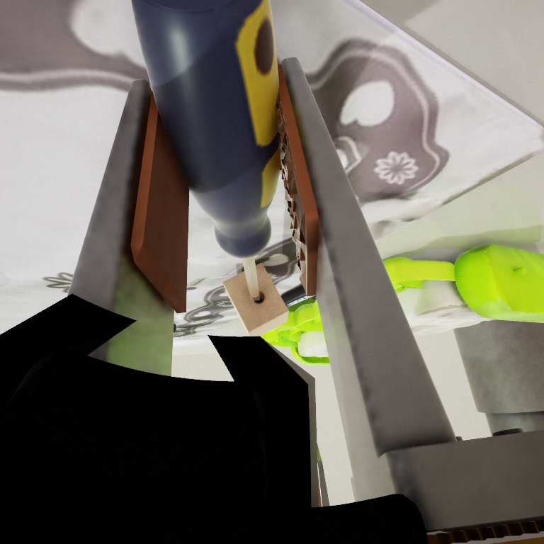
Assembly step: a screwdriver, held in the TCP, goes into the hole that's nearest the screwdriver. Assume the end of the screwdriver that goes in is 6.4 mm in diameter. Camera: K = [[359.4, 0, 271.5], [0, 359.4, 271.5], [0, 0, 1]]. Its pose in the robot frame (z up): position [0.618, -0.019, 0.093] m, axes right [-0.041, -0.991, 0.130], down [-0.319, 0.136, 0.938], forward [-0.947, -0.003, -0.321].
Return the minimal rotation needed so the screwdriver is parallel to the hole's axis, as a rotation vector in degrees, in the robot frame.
[0, 0, -1]
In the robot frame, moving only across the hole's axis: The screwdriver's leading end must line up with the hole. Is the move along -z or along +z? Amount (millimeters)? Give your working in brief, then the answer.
Move right ≈ 2.0 mm, along [-0.05, -0.99, 0.13]
Move down in the image ≈ -1.9 mm, along [0.01, 0.13, 0.99]
z: 2.0 × 0.13 + -1.9 × 0.99 = -1.6 mm
Answer: -z, 1.6 mm
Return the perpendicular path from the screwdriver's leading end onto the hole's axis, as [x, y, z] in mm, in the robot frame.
[-0.1, -2.2, -1.7]
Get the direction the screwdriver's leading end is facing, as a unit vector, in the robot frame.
[-1.00, 0.04, 0.00]
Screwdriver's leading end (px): [255, 299]
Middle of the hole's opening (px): [258, 297]
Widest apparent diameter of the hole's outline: 12 px
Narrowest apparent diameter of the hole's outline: 11 px
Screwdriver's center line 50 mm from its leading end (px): [251, 277]
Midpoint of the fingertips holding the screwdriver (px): [225, 122]
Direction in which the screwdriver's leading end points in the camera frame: [0.00, 0.33, 0.95]
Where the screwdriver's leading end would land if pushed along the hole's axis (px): [255, 300]
